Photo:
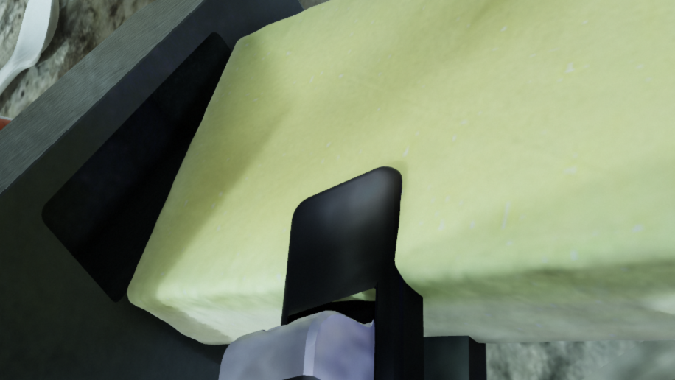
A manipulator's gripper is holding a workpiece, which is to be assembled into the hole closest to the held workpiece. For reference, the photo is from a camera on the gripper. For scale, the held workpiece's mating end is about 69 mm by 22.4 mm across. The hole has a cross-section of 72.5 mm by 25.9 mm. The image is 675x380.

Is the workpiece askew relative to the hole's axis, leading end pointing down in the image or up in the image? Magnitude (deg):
Up, 1°

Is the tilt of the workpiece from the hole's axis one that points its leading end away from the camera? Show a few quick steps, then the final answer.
Leading end at (216, 182)
50 mm back along its center line: (394, 141)
If it were straight, that would be at (402, 132)
The difference has a component of 9.7 px towards the camera
At about 3.01 px/mm, that's 9.7 / 3.01 = 3.2 mm
Its back end leans asin(3.2 / 50) = 4° that way, so its leading end points away from the camera
So: Yes

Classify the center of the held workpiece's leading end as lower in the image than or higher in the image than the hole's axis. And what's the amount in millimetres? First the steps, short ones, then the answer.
Leading end at (216, 182), hole at (171, 152)
Gap along the axis ≈ 11.8 mm
Pushed straight in, it lands at (182, 191)
Its miss has a component of 41.5 px down in the image
Scale that way ≈ 4.31 px/mm
Offset = 41.5 / 4.31 = 9.6 mm
So: Lower, 9.6 mm

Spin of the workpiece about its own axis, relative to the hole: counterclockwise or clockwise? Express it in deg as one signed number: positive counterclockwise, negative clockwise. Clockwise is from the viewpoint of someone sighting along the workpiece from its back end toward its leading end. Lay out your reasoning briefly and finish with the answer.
Across its leading end, its midline runs from (159, 322) to (264, 66)
Matched to the hole, that would run from (125, 293) to (289, 95)
So it's rolled about 17° counterclockwise
So: 17

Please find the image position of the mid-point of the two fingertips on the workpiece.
(386, 225)

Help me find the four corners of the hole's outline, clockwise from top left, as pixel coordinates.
(215, 28), (270, 108), (116, 305), (35, 212)

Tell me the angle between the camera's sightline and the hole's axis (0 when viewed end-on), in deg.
42°
